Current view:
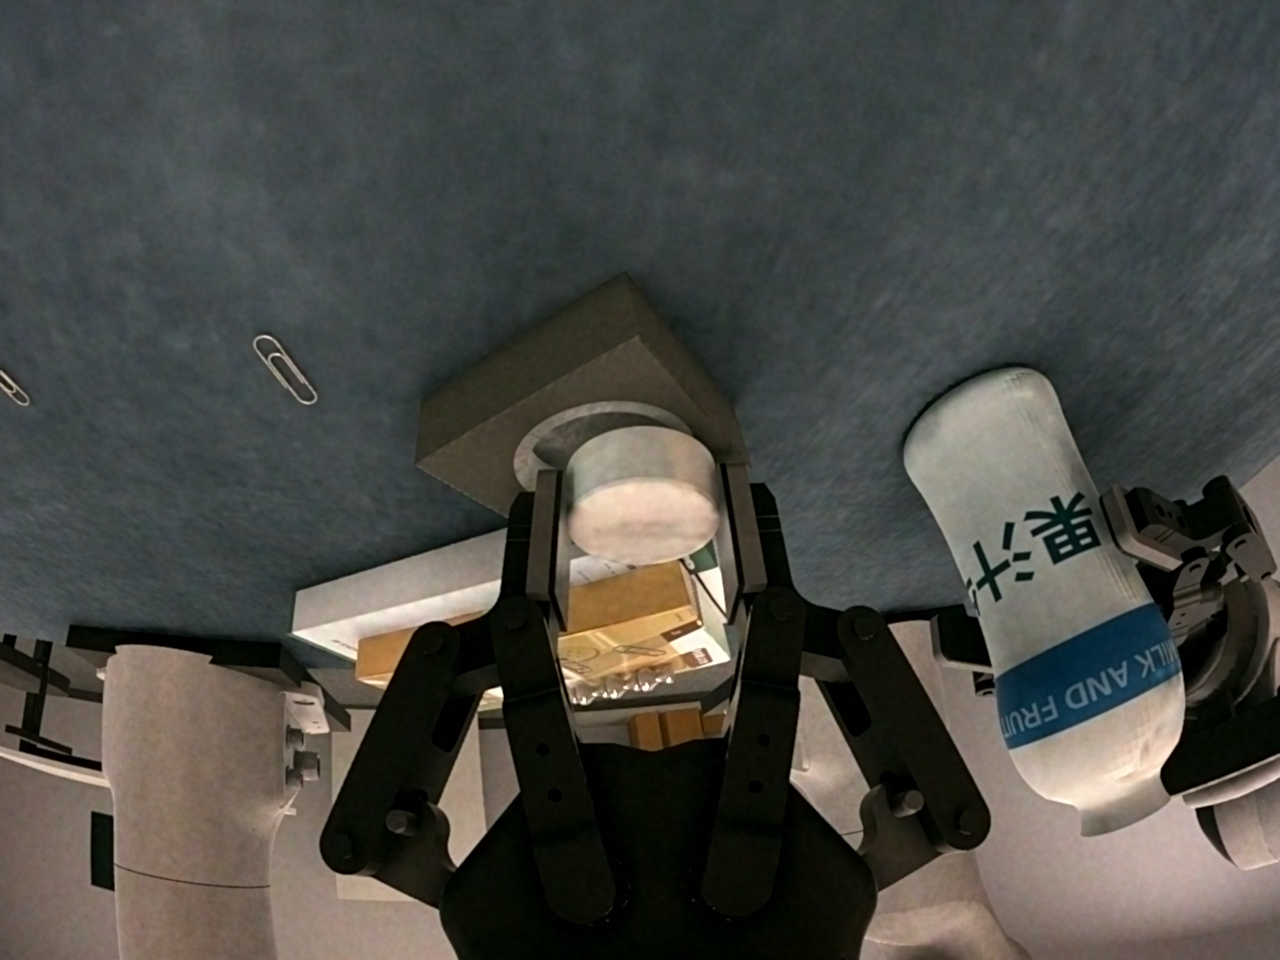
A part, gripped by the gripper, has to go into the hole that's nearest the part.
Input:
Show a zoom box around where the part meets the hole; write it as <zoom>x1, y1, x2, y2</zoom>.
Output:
<zoom>490, 300, 840, 650</zoom>
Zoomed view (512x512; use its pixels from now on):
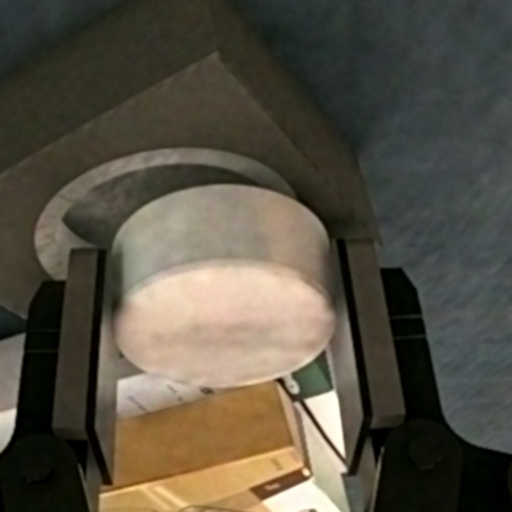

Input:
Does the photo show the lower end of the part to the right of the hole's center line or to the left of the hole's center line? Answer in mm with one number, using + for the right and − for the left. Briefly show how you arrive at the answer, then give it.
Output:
Leading end at (220, 257), hole at (169, 237)
Gap along the axis ≈ 2.8 mm
Pushed straight in, it lands at (218, 244)
Its miss has a component of 47.8 px to the right
Scale that way ≈ 5.39 px/mm
Offset = 47.8 / 5.39 = 8.9 mm
Answer: 8.9

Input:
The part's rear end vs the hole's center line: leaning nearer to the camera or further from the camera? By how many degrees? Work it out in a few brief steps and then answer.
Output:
Leading end at (220, 257)
10 mm back along its center line: (223, 301)
If it were straight, that would be at (228, 302)
The difference has a component of 2.1 px nearer to the camera
At about 2.83 px/mm, that's 2.1 / 2.83 = 0.7 mm
Its rear end leans asin(0.7 / 10) = 4° that way, so its leading end points further from the camera
Answer: 4 degrees nearer

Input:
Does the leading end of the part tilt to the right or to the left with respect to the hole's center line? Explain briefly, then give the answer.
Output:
Leading end at (220, 257)
10 mm back along its center line: (223, 301)
If it were straight, that would be at (228, 302)
The difference has a component of 5.5 px to the left
At about 5.56 px/mm, that's 5.5 / 5.56 = 1.0 mm
Its rear end leans asin(1.0 / 10) = 6° that way, so its leading end points to the right
Answer: right

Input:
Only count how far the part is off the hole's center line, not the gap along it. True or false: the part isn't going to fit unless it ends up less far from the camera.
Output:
True

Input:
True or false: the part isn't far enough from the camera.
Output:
False
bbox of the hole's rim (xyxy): [56, 163, 280, 297]
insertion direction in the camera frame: [-0.14, -0.83, 0.55]
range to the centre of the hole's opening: 15.9 cm
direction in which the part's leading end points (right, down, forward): [-0.04, -0.79, 0.61]
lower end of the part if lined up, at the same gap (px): (170, 249)
